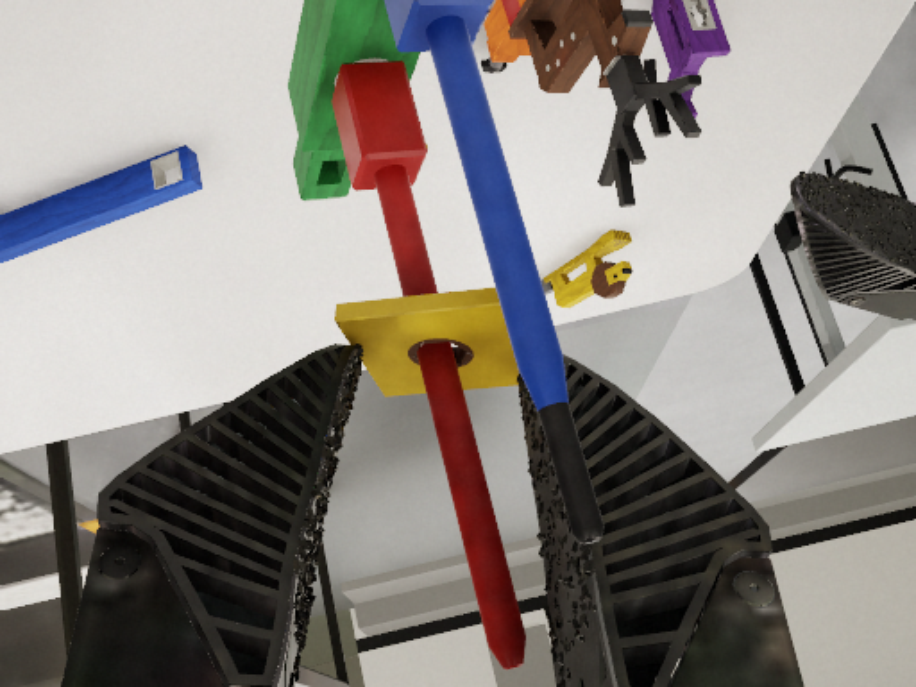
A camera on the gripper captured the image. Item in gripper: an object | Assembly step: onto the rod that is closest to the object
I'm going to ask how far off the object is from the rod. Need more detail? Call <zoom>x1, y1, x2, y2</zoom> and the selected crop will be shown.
<zoom>230, 70, 600, 440</zoom>
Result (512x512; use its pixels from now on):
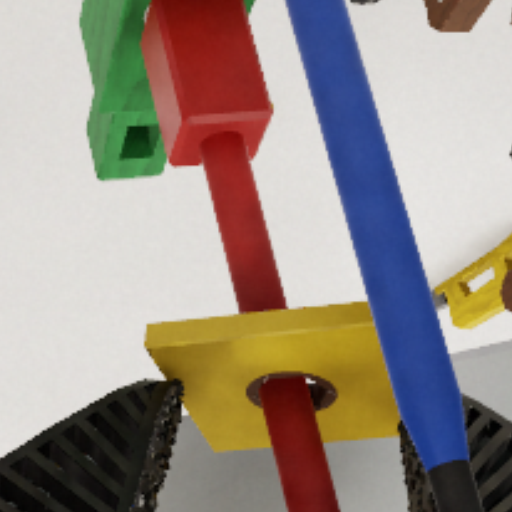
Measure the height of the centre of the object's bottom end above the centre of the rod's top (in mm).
32
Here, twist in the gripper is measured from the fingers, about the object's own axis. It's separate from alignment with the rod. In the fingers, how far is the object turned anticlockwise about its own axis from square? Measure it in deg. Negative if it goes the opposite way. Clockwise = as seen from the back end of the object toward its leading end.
19
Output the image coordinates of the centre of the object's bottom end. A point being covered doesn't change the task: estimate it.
(292, 369)
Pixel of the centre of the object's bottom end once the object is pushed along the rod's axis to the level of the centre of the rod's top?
(234, 142)
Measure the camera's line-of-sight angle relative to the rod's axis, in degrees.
61
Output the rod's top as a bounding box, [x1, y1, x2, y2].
[167, 114, 277, 171]
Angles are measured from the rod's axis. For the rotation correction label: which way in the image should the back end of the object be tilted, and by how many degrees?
Right, 14°
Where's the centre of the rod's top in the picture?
(221, 143)
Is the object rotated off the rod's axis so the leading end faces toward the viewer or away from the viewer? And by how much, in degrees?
11° away
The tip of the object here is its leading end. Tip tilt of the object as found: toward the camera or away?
As found, the tip is tilted 11° away from the camera.
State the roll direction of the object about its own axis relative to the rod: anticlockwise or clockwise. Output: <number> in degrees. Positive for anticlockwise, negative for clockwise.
27
